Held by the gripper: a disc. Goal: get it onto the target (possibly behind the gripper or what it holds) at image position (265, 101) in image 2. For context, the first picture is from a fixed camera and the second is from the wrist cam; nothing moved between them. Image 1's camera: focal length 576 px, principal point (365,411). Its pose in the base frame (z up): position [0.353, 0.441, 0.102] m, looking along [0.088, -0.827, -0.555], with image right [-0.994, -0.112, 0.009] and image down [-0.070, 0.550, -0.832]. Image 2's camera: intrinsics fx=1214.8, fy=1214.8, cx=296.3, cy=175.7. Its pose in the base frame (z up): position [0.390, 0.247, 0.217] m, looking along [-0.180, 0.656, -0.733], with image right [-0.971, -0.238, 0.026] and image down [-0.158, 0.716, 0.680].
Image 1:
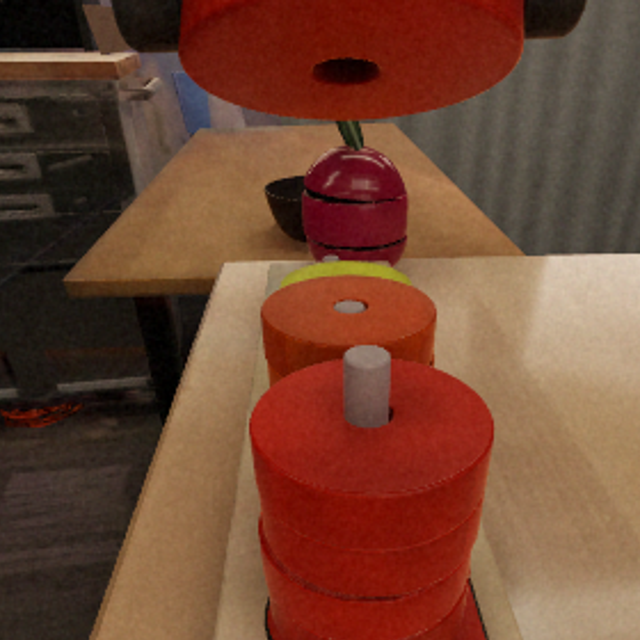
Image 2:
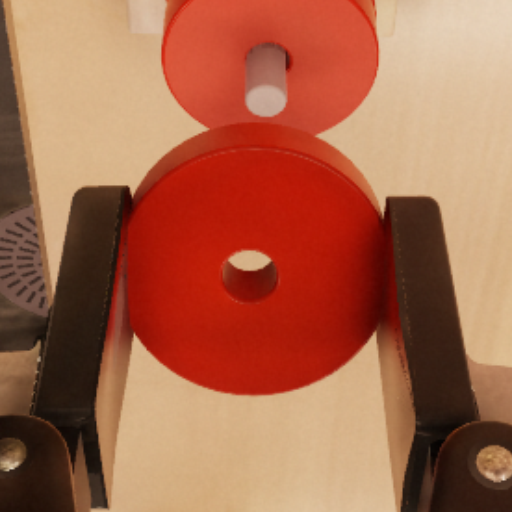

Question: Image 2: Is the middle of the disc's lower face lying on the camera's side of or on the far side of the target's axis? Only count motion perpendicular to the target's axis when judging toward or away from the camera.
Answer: Camera's side
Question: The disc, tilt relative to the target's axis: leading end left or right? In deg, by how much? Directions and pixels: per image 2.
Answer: 0°
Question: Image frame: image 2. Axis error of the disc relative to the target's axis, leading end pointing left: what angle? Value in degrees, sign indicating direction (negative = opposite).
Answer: 0
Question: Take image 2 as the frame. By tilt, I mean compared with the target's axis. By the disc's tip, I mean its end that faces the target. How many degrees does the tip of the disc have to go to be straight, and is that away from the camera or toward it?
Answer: 22°, toward the camera
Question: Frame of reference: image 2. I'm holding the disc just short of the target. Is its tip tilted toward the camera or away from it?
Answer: Away from the camera.
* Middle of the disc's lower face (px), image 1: (352,73)
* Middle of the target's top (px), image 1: (367,354)
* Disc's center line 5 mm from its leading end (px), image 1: (350,23)
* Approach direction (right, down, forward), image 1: [-0.01, 0.83, 0.55]
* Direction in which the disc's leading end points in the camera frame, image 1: [0.03, 0.98, 0.20]
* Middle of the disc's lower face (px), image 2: (254,245)
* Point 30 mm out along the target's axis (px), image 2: (267,233)
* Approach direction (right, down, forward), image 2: [-0.03, -0.68, 0.73]
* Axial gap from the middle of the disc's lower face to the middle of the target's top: 34.4 mm
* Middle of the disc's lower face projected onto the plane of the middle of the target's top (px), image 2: (254,92)
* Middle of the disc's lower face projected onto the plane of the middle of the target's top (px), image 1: (353,348)
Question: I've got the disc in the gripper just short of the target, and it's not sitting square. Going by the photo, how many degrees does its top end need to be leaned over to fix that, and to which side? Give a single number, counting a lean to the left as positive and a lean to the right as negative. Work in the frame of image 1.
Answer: -2°
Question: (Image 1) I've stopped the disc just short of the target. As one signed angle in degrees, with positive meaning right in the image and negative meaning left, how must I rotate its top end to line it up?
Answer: 2°
